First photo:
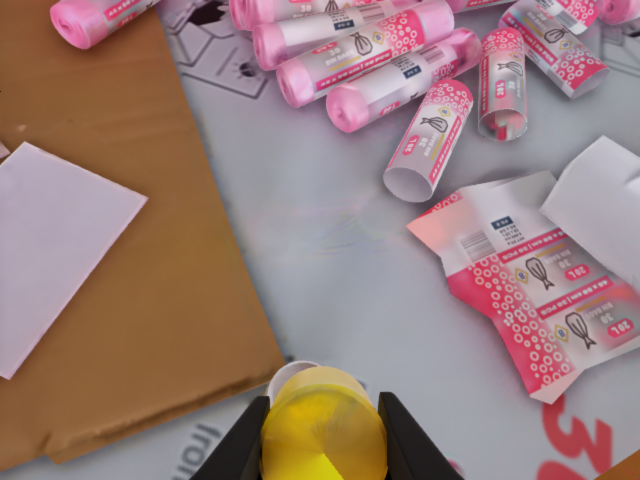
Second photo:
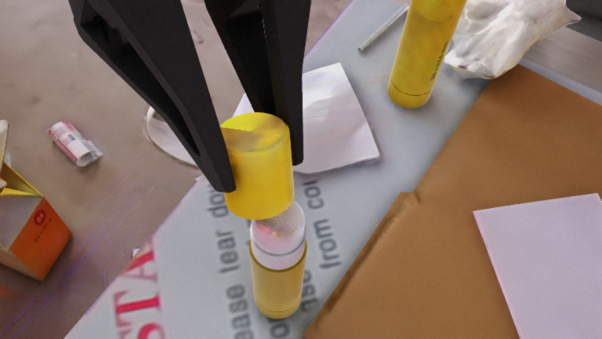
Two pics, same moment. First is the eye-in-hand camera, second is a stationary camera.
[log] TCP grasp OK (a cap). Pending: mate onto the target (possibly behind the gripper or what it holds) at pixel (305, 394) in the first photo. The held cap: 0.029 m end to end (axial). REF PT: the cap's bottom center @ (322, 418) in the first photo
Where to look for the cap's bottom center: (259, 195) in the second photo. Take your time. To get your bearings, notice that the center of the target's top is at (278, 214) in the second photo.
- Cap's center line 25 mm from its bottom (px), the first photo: (323, 447)
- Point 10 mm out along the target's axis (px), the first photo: (308, 387)
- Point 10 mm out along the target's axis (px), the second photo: (278, 201)
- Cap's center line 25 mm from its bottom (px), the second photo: (252, 140)
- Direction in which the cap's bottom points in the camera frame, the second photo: [0.05, 0.78, 0.62]
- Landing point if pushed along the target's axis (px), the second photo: (260, 204)
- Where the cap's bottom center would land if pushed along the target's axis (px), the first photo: (319, 422)
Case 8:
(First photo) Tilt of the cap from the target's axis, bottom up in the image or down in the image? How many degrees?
Up, 20 degrees
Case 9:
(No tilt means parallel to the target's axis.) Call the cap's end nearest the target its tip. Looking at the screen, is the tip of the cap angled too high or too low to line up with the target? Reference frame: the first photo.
Too high
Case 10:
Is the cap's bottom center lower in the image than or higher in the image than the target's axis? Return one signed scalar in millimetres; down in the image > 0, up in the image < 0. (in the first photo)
7.1
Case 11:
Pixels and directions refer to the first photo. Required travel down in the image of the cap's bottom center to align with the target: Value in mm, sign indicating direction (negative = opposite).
-7.1
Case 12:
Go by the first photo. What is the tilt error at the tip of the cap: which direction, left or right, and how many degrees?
Right, 6°
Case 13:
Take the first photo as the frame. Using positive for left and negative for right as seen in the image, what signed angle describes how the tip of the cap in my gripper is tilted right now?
-6°
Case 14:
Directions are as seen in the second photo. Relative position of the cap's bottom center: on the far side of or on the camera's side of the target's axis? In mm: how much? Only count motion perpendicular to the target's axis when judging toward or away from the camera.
Far side, 4.2 mm
